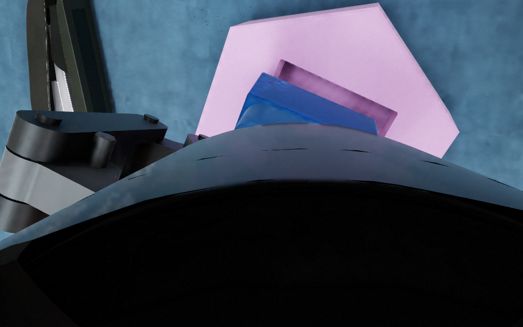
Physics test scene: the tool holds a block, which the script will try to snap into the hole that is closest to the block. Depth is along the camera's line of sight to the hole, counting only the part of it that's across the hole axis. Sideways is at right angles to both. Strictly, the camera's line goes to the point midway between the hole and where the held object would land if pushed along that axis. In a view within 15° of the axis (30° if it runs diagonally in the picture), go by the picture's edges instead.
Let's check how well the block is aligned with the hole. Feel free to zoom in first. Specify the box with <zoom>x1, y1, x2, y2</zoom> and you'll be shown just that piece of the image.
<zoom>200, 0, 510, 310</zoom>
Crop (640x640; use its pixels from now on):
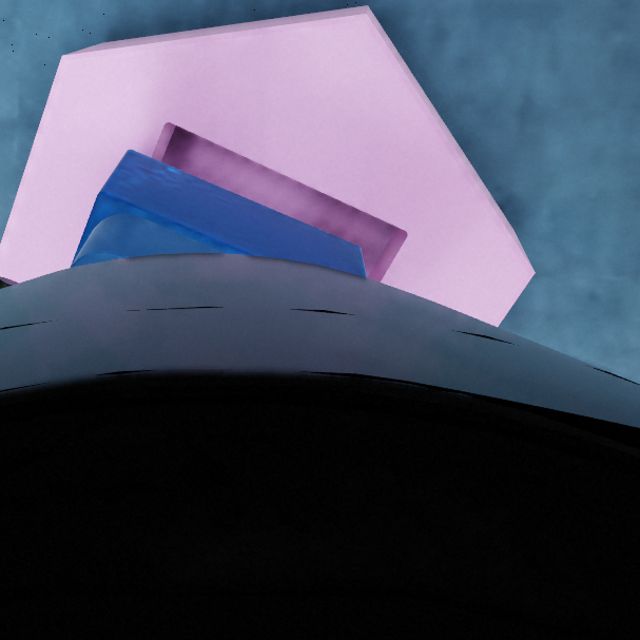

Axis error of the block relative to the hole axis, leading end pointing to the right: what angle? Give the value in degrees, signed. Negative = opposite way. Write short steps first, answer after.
Leading end at [196, 302]
10 mm back along its center line: [192, 318]
If it were straight, that would be at [188, 316]
The difference has a component of 3.9 px to the right
At about 3.79 px/mm, that's 3.9 / 3.79 = 1.0 mm
Its rear end leans asin(1.0 / 10) = 6° that way, so its leading end points to the left
Answer: -6

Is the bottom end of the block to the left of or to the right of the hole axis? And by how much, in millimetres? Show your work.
Leading end at [196, 302], hole at [231, 287]
Gap along the axis ≈ 12.4 mm
Pushed straight in, it lands at [204, 287]
Its miss has a component of 24.7 px to the left
Scale that way ≈ 3.5 px/mm
Offset = 24.7 / 3.5 = 7.1 mm
Answer: 7.1 mm left

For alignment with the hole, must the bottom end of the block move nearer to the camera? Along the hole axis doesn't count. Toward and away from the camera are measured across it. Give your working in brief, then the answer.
Leading end at [196, 302], hole at [231, 287]
Gap along the axis ≈ 12.4 mm
Pushed straight in, it lands at [204, 287]
Its miss has a component of 11.2 px further from the camera
Scale that way ≈ 3.24 px/mm
Offset = 11.2 / 3.24 = 3.5 mm
Answer: yes

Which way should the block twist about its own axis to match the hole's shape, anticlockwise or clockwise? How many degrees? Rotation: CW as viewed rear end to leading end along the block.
0°
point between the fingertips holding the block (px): [179, 386]
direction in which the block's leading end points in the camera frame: [0.17, -0.45, 0.88]
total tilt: 6°
